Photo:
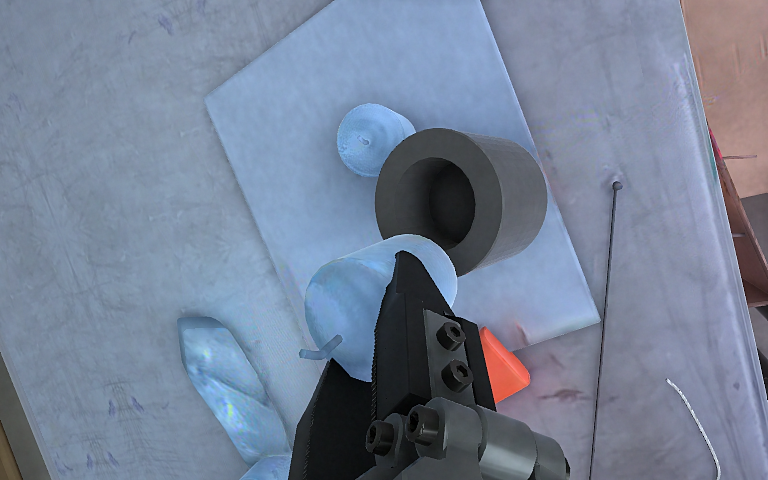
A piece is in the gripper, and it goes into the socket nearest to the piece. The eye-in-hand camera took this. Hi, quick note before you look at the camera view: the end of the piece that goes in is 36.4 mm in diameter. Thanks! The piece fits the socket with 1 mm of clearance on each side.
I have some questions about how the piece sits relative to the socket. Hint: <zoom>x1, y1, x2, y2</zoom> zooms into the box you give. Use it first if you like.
<zoom>120, 80, 520, 480</zoom>
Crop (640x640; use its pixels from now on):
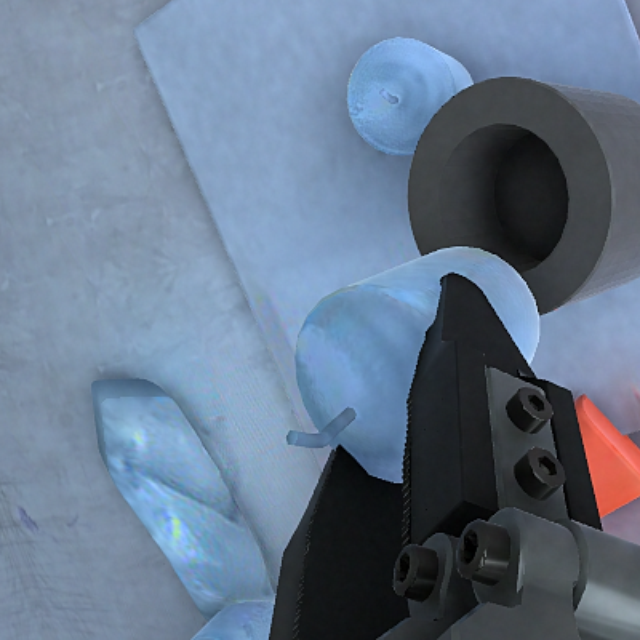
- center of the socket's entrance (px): (499, 200)
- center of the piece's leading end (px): (472, 316)
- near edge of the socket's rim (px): (567, 183)
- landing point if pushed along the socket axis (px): (525, 299)
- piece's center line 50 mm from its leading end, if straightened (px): (308, 367)
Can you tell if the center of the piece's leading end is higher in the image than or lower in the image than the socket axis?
lower
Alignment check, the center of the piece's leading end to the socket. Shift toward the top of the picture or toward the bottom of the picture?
up
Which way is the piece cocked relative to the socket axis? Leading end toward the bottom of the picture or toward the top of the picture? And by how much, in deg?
up, 9°
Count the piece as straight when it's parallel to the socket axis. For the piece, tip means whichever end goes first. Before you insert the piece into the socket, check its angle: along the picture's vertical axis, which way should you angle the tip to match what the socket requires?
Down
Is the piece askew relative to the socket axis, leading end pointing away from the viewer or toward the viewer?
away
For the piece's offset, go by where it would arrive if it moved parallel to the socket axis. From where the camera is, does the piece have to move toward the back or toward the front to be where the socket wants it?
back
